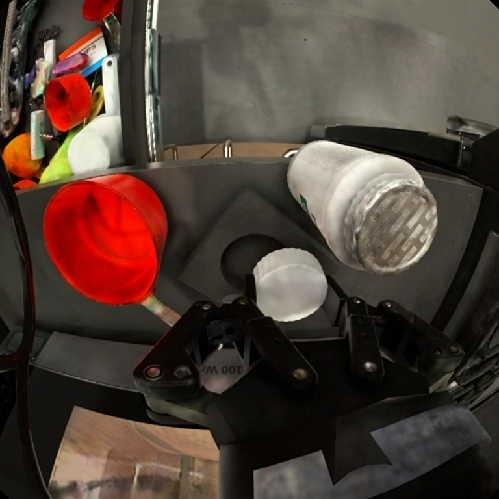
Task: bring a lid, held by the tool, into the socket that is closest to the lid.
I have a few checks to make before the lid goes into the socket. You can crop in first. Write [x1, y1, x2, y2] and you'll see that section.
[190, 170, 370, 350]
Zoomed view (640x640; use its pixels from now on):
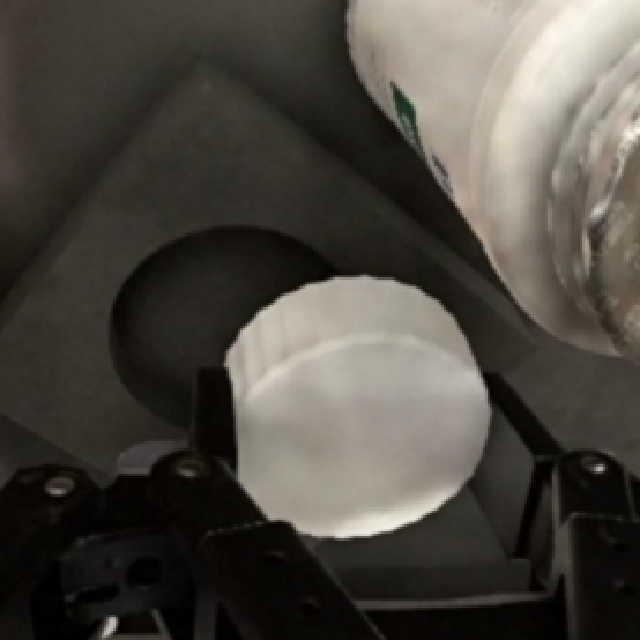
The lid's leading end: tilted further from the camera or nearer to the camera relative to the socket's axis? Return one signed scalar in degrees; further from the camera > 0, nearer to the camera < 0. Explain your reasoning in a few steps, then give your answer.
Leading end at [346, 385]
10 mm back along its center line: [354, 417]
If it were straight, that would be at [355, 416]
The difference has a component of 0.7 px further from the camera
At about 3.99 px/mm, that's 0.7 / 3.99 = 0.2 mm
Its back end leans asin(0.2 / 10) = 1° that way, so its leading end points nearer to the camera
Answer: -1
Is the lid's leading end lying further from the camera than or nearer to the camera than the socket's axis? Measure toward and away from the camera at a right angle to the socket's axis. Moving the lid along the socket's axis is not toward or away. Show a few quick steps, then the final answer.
Leading end at [346, 385], socket at [233, 339]
Gap along the axis ≈ 12.8 mm
Pushed straight in, it lands at [336, 350]
Its miss has a component of 32.1 px further from the camera
Scale that way ≈ 3.92 px/mm
Offset = 32.1 / 3.92 = 8.2 mm
Answer: further
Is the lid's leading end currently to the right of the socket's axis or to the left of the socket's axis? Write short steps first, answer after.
Leading end at [346, 385], socket at [233, 339]
Gap along the axis ≈ 12.8 mm
Pushed straight in, it lands at [336, 350]
Its miss has a component of 98.8 px to the right
Scale that way ≈ 4.74 px/mm
Offset = 98.8 / 4.74 = 20.8 mm
Answer: right
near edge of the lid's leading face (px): [329, 277]
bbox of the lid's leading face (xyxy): [219, 275, 469, 478]
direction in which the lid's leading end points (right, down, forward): [-0.02, -0.50, 0.86]
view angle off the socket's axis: 33 deg
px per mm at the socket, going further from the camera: 4.0
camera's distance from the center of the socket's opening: 17.8 cm
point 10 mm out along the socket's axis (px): [236, 366]
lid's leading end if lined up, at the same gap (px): [237, 374]
